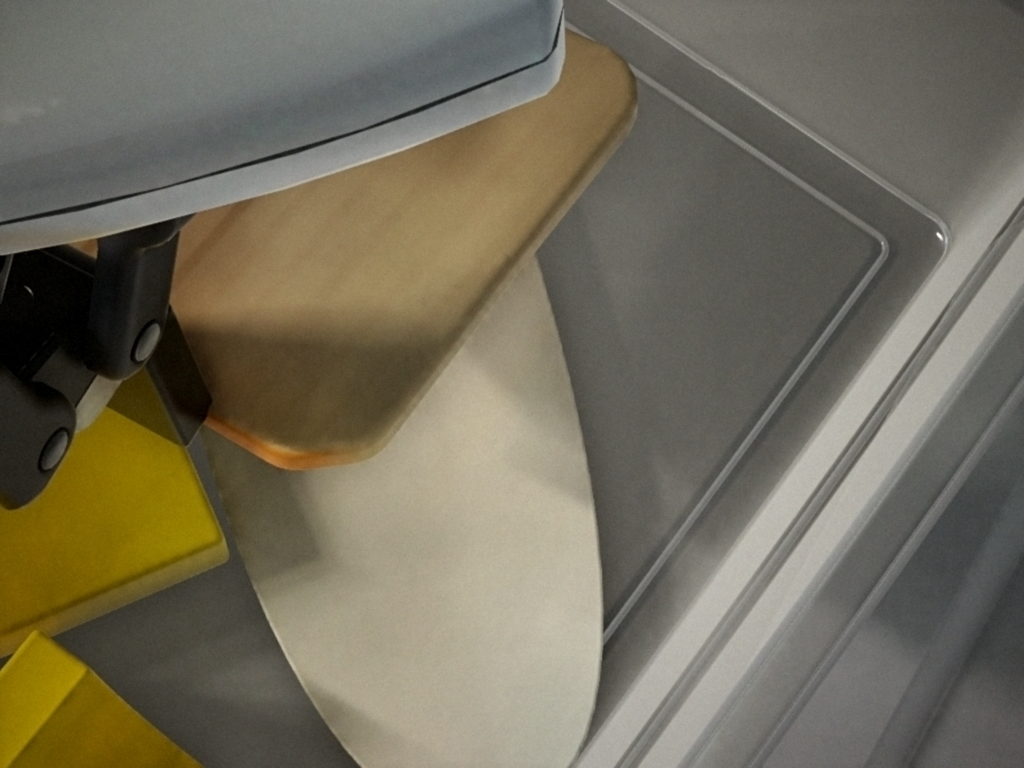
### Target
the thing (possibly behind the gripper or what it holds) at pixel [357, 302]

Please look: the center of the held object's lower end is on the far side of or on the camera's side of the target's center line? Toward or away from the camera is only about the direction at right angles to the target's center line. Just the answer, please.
far side

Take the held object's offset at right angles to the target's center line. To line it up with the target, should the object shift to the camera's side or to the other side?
the camera's side

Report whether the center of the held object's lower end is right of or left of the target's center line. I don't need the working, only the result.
left

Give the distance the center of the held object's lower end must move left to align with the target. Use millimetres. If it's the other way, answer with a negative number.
-3.4

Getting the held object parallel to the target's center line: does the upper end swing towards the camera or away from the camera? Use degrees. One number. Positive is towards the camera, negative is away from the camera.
1

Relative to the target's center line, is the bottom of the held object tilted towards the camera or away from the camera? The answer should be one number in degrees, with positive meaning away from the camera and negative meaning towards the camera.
-1

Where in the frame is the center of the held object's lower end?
[318, 186]

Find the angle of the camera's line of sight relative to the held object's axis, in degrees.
21

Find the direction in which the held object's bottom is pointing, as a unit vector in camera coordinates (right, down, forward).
[0.00, 0.31, 0.95]

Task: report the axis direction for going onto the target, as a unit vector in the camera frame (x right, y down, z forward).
[-0.01, 0.29, 0.96]

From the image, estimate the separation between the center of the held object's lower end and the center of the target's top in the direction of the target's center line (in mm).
40.1

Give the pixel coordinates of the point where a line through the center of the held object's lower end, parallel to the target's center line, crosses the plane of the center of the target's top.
[331, 280]

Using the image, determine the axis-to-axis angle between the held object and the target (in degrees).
1
